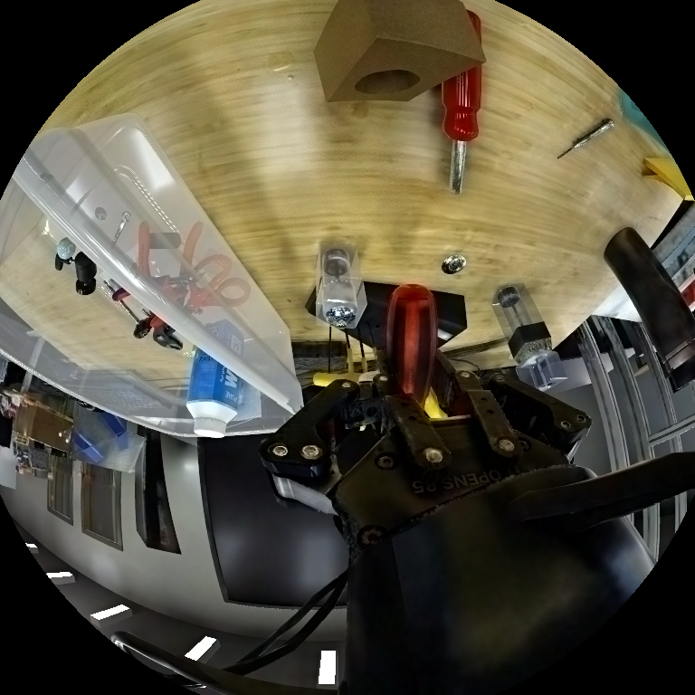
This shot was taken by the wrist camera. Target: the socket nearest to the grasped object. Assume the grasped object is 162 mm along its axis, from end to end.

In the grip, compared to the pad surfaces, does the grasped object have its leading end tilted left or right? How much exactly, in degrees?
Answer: left, 2°
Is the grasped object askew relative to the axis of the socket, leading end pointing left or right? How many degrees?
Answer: right, 6°
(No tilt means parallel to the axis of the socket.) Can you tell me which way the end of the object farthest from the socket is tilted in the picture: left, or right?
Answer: Left
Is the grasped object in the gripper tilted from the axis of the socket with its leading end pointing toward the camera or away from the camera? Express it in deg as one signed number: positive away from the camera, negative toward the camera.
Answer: 9
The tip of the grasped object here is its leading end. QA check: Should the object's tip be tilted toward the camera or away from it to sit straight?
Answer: The tip should be tilted 9° toward the camera.
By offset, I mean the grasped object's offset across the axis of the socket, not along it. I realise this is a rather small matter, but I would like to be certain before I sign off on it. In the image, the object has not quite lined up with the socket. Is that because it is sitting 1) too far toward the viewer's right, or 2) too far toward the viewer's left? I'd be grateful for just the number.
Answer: 2
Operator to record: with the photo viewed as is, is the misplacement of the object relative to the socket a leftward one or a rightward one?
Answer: Leftward
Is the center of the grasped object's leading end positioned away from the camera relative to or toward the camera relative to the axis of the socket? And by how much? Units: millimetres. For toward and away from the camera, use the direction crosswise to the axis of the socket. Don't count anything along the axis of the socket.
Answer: away, 2.0 mm
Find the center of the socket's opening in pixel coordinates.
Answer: (387, 82)
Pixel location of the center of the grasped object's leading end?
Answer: (412, 285)
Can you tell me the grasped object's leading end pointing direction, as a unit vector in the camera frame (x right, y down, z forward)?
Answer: [-0.06, -0.91, -0.41]
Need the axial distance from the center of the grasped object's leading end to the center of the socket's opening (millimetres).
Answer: 111.3 mm
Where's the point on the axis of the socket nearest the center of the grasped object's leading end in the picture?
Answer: (422, 286)
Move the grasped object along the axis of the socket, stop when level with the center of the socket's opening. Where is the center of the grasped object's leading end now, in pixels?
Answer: (377, 85)
